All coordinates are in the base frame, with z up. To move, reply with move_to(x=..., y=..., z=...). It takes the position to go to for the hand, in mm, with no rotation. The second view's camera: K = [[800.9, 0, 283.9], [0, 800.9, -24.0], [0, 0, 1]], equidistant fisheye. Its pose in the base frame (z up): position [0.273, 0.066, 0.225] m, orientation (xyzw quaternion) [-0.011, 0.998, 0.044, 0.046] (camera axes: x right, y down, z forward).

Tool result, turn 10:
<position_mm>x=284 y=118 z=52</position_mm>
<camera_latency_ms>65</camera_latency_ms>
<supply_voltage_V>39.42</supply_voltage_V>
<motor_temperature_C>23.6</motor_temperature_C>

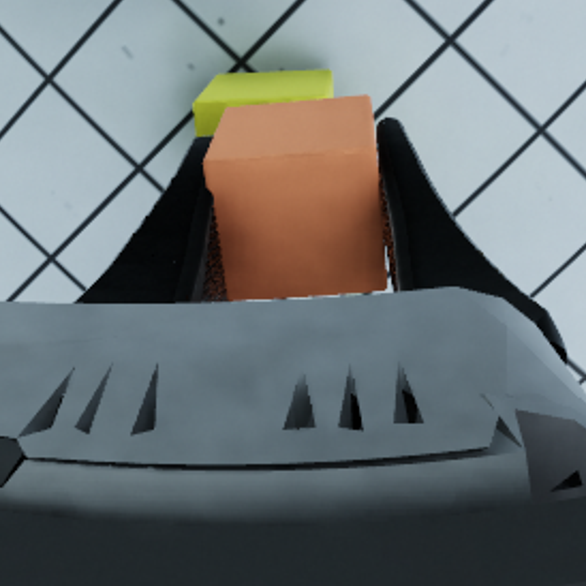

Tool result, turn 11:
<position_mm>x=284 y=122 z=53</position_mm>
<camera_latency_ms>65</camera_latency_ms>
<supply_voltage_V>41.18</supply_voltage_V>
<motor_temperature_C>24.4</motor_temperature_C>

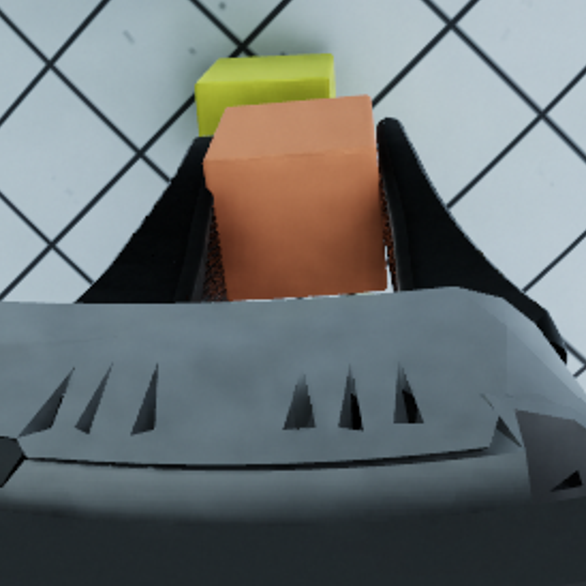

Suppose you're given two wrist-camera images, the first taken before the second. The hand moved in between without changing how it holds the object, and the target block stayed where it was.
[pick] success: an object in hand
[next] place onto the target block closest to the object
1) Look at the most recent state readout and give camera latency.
65 ms
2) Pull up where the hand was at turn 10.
x=284 y=118 z=52
